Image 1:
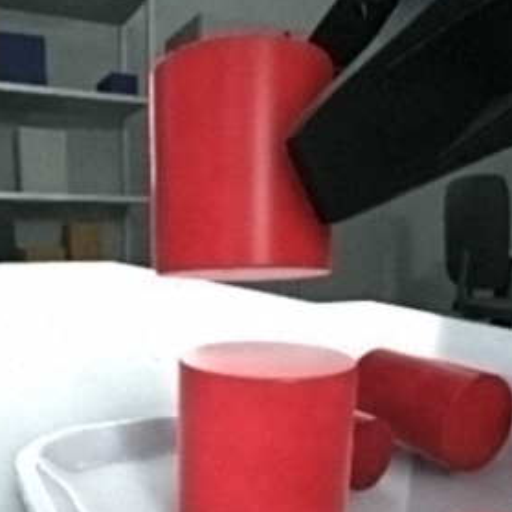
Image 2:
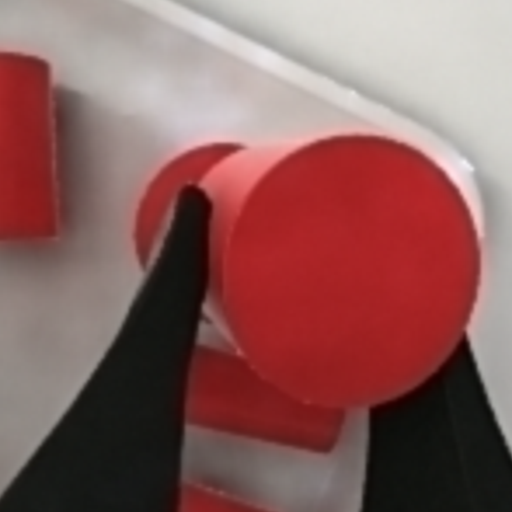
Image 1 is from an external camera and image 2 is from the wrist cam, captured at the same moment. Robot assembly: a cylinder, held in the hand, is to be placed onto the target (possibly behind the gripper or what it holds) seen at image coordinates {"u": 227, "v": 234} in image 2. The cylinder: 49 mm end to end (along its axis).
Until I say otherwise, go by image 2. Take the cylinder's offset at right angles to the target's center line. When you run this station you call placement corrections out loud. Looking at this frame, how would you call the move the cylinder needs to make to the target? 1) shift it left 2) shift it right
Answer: 1
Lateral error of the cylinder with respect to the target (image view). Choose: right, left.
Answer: Right
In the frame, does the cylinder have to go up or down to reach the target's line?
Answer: It has to go up in the frame.
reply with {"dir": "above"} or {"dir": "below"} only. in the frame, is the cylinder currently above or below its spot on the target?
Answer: {"dir": "below"}
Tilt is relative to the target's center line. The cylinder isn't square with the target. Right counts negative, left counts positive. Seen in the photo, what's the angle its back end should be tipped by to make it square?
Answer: 6°
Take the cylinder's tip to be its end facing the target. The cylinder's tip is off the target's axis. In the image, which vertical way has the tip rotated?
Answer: Up
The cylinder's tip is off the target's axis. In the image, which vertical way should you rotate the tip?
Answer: Down
